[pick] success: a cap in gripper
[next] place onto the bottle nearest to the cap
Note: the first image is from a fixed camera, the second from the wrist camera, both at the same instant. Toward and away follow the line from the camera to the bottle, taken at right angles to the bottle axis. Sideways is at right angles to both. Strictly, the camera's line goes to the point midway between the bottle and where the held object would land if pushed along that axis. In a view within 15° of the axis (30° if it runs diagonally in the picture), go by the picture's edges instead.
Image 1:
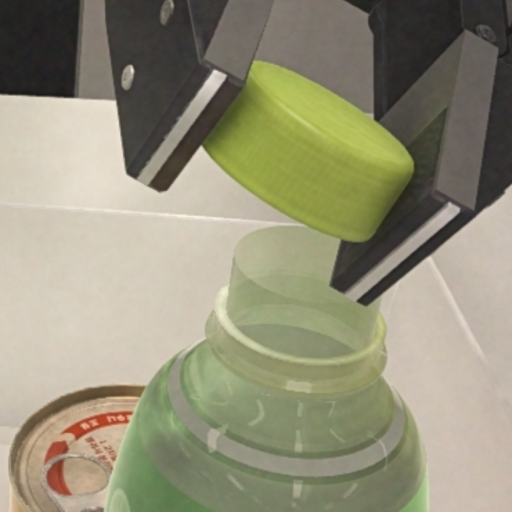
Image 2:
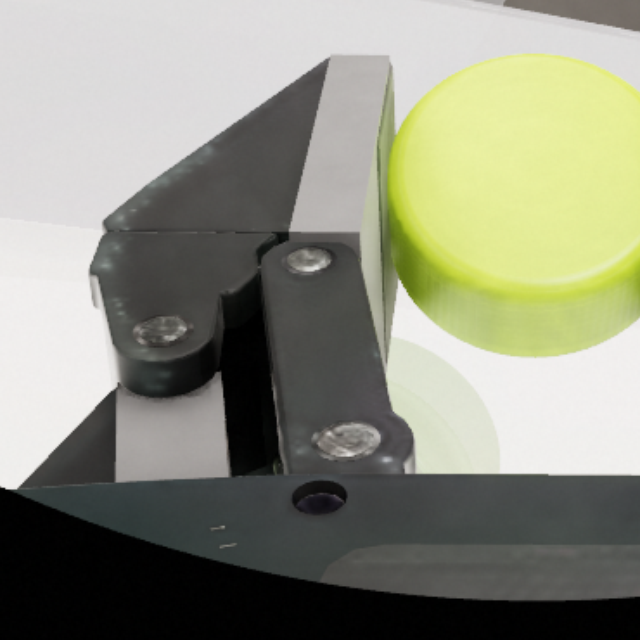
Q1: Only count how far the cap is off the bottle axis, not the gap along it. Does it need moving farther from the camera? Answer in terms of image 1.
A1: Yes.
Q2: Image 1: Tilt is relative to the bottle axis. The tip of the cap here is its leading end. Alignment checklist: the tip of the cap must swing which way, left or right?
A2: right
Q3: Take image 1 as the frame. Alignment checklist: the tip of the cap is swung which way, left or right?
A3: left
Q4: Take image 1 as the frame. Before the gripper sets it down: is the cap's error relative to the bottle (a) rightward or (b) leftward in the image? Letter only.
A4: b
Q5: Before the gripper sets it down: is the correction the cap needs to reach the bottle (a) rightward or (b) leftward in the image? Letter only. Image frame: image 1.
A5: a
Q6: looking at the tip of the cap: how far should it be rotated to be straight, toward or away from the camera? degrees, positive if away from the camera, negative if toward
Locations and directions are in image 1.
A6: +9°
